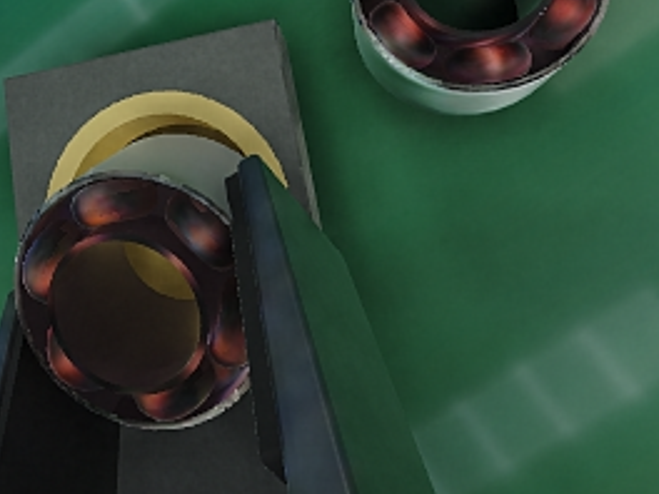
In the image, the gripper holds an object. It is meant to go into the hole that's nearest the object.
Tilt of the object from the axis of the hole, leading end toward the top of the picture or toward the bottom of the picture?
Up
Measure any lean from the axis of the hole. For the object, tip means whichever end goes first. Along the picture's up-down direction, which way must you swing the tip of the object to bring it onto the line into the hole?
Downward
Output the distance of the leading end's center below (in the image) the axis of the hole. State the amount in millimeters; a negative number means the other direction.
4.7
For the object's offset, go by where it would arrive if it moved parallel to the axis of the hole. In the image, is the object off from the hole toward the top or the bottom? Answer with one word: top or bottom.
bottom
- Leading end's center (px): (181, 239)
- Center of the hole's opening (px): (161, 217)
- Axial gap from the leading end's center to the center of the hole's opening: 7.1 mm
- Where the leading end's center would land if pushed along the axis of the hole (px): (189, 239)
